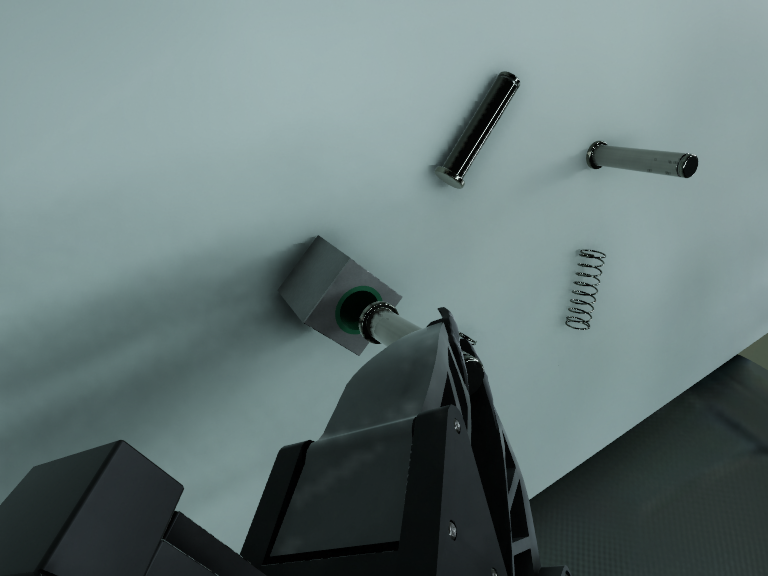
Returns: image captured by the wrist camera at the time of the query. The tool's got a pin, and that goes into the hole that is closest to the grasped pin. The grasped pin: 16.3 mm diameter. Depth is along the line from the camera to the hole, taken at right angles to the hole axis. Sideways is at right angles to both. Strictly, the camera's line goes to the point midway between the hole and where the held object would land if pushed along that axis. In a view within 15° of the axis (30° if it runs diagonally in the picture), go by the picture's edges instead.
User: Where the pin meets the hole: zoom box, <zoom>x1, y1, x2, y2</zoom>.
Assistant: <zoom>300, 230, 440, 370</zoom>
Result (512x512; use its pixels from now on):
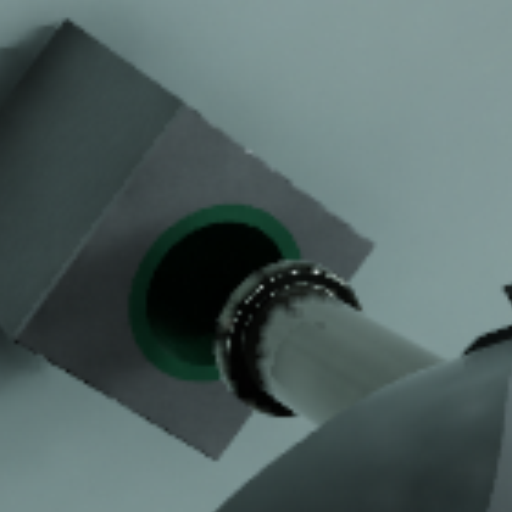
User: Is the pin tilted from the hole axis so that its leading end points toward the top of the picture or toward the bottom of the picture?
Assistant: down
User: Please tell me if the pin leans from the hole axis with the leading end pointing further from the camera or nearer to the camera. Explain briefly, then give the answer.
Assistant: Leading end at (284, 335)
10 mm back along its center line: (328, 362)
If it were straight, that would be at (328, 374)
The difference has a component of 7.8 px nearer to the camera
At about 8.07 px/mm, that's 7.8 / 8.07 = 1.0 mm
Its tail end leans asin(1.0 / 10) = 6° that way, so its leading end points further from the camera
Answer: further
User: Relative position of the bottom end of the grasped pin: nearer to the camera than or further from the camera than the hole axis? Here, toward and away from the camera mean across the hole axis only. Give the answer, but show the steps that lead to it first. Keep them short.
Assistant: Leading end at (284, 335), hole at (218, 294)
Gap along the axis ≈ 20.5 mm
Pushed straight in, it lands at (206, 265)
Its miss has a component of 27.8 px nearer to the camera
Scale that way ≈ 7.4 px/mm
Offset = 27.8 / 7.4 = 3.8 mm
Answer: nearer
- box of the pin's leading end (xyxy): [212, 258, 354, 410]
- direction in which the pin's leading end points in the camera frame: [-0.44, -0.21, 0.88]
